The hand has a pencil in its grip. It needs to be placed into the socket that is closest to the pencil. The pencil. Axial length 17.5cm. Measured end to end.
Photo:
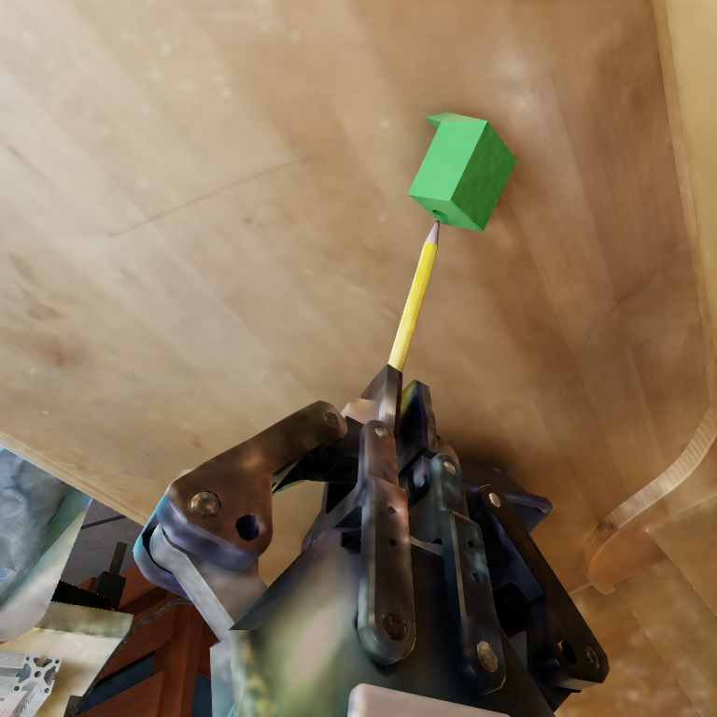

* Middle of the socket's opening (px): [440, 214]
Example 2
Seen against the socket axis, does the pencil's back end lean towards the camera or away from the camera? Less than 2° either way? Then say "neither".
Towards
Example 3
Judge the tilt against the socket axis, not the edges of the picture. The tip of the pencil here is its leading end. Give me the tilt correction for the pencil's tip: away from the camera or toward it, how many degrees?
Toward the camera, 25.1°
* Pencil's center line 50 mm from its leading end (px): [412, 305]
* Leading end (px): [438, 221]
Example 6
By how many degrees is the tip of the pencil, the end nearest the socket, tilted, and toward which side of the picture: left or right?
6.9° to the left
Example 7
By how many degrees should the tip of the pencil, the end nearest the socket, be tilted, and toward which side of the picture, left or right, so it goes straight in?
6.9° to the right
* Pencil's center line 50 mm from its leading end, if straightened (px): [395, 311]
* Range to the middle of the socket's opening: 22.8 cm
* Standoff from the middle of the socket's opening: 2.2 mm
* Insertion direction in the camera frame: [0.42, -0.90, -0.10]
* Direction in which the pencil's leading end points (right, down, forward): [0.30, -0.89, 0.33]
